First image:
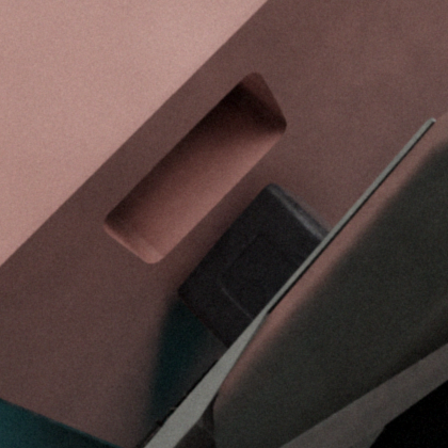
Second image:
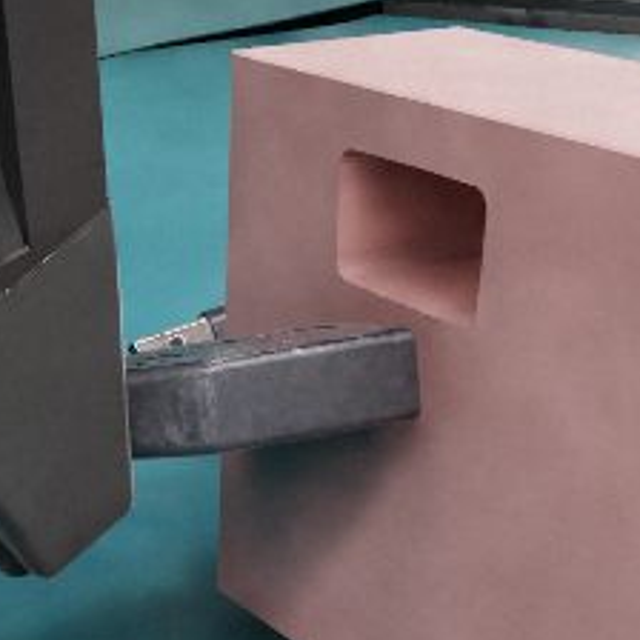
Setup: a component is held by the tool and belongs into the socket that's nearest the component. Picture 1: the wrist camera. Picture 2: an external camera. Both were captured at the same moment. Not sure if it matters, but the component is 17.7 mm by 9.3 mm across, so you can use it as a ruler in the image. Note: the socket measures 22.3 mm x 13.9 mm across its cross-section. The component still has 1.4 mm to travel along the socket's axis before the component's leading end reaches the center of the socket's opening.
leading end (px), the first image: (238, 242)
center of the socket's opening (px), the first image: (201, 172)
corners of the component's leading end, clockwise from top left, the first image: (267, 177), (303, 194), (211, 301), (169, 292)
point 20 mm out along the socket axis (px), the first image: (336, 290)
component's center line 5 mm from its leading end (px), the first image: (266, 270)
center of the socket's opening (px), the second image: (406, 235)
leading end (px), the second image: (372, 368)
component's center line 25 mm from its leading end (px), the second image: (151, 404)
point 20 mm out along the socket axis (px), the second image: (233, 263)
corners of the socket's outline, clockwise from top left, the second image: (341, 144), (488, 188), (476, 334), (334, 277)
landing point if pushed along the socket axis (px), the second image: (383, 366)
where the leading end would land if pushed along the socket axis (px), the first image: (229, 234)
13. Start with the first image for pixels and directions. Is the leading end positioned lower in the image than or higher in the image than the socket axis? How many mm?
lower, 3.1 mm
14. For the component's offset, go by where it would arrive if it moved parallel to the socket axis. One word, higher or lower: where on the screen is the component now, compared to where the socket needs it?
lower
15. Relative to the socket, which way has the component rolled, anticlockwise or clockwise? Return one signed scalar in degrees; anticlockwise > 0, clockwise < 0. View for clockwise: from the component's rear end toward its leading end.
14
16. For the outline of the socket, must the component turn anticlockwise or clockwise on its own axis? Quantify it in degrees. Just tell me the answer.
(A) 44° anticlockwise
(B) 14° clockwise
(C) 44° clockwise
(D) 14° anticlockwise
B
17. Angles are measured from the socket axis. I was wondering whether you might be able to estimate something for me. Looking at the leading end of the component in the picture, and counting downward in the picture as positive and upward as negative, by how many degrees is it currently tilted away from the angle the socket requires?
-3°
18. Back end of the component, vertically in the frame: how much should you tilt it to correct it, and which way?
3°, up
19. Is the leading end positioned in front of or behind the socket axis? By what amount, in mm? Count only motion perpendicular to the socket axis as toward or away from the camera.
behind, 13.9 mm
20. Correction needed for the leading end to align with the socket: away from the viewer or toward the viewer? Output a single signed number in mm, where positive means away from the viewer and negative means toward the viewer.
-13.9
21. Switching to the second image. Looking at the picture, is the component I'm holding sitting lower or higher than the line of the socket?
lower
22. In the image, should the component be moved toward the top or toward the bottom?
Top
